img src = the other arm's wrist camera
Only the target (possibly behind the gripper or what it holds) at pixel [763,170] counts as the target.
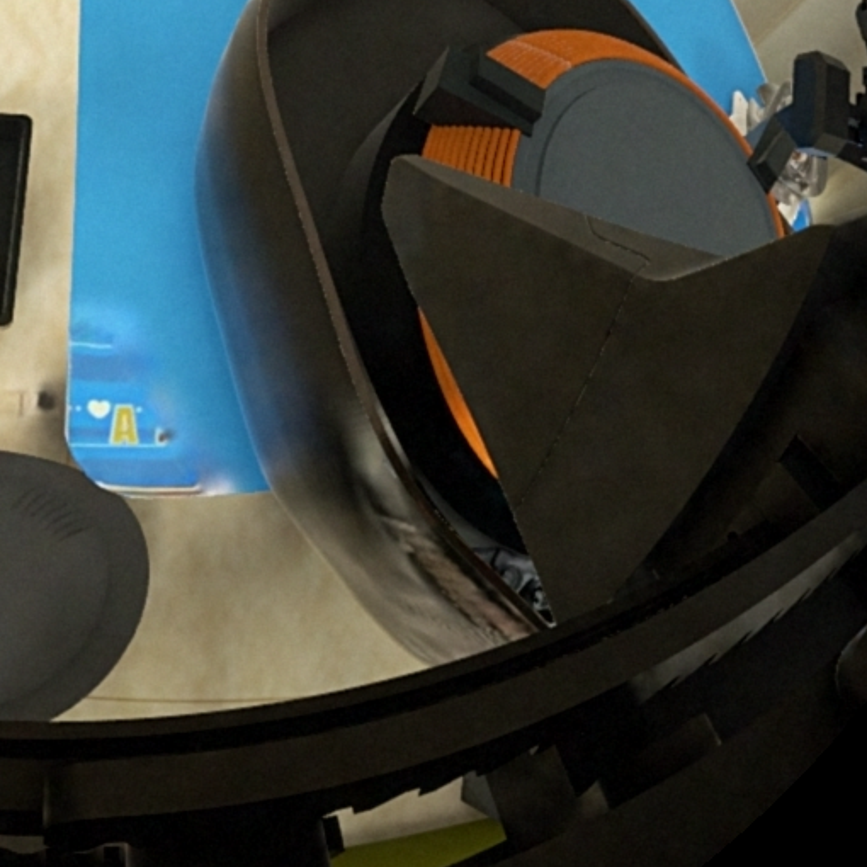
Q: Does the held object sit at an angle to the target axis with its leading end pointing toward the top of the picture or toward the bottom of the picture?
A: Up
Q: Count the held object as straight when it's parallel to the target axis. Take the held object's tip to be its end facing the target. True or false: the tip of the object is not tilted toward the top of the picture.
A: False
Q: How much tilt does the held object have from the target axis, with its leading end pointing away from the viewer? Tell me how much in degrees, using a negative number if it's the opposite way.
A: 3
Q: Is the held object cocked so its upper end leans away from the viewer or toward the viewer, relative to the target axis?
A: Toward
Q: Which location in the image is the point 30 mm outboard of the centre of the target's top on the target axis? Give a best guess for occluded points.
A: (787, 152)
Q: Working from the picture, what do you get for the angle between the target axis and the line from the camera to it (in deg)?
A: 58 degrees
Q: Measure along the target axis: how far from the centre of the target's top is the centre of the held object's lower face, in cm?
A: 2.78 cm
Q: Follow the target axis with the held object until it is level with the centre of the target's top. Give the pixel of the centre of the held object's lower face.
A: (759, 159)
